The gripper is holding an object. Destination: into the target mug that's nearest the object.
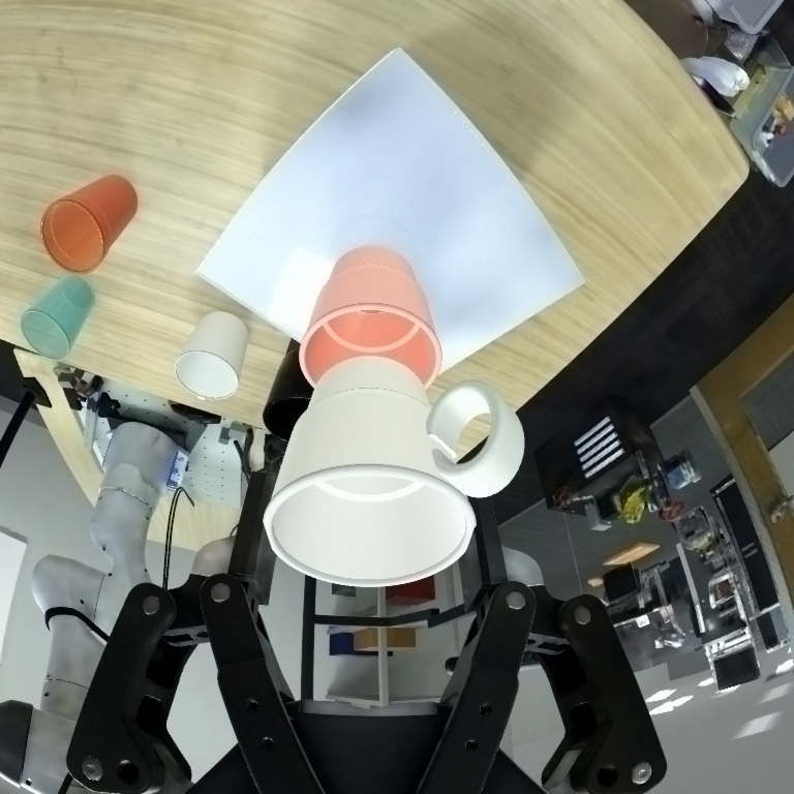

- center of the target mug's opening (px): (370, 363)
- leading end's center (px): (369, 402)
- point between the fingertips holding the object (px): (370, 481)
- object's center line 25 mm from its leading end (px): (369, 444)
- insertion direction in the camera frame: [-0.03, -0.76, 0.65]
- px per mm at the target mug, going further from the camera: 1.7
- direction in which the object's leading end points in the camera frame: [-0.05, -0.60, 0.80]
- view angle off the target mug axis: 44 degrees
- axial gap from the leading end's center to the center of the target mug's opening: 18.1 mm
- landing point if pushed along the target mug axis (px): (370, 371)
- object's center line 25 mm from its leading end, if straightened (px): (369, 454)
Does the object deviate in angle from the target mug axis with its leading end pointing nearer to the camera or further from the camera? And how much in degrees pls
12 degrees further
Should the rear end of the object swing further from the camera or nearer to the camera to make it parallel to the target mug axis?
further
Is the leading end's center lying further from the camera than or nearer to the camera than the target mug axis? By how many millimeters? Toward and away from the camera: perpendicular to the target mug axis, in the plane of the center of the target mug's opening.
4.7 mm further
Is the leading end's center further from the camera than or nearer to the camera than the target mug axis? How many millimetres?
4.7 mm further
